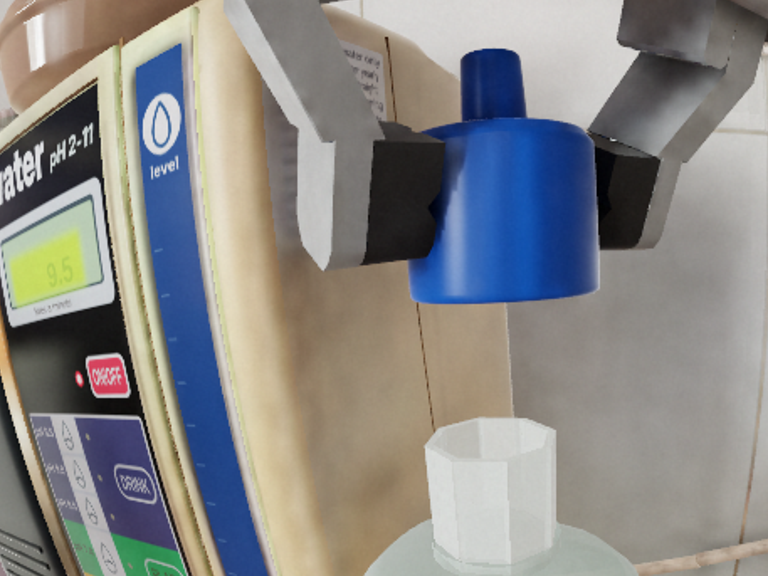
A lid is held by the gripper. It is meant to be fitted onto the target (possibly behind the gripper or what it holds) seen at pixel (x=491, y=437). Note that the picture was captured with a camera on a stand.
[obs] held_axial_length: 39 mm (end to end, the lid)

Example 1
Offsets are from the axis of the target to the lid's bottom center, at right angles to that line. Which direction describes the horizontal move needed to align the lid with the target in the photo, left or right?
Left
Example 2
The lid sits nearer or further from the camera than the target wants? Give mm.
Nearer, 6.9 mm.
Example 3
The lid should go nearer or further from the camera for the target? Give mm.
Further, 6.9 mm.
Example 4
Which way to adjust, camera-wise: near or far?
Far.
